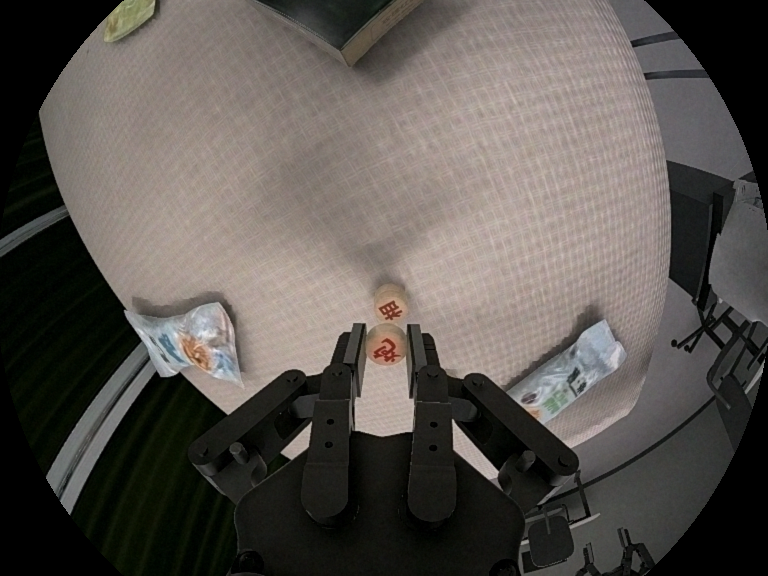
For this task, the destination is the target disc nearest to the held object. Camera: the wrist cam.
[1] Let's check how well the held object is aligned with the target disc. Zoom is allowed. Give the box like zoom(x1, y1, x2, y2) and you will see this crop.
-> zoom(330, 260, 440, 370)
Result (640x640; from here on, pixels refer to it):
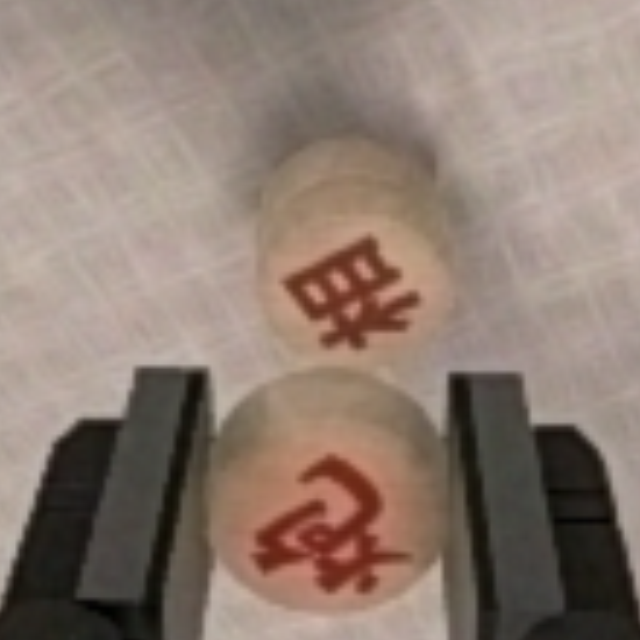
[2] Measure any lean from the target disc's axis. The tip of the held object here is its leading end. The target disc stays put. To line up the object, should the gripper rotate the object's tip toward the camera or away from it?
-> Rotate the tip 7° toward the camera.
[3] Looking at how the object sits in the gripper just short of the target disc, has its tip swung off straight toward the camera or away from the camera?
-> Its tip has swung 7° away from the camera.
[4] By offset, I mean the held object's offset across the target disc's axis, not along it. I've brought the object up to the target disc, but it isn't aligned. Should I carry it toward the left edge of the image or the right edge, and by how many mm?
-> The right edge, 1.7 mm
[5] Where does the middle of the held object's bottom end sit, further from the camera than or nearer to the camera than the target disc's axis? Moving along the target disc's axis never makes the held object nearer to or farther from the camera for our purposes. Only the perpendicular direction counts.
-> Nearer
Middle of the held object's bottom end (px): (328, 463)
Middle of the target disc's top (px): (354, 300)
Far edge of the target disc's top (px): (349, 376)
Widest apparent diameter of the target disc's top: 192 px
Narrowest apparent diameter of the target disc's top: 157 px
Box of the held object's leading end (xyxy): [211, 362, 445, 555]
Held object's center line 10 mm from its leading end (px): (326, 521)
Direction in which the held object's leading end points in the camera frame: [0.03, -0.38, 0.92]
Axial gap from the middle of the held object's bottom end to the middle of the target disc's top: 35.6 mm
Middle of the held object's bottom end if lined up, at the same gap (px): (343, 500)
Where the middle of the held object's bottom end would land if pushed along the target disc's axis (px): (342, 265)
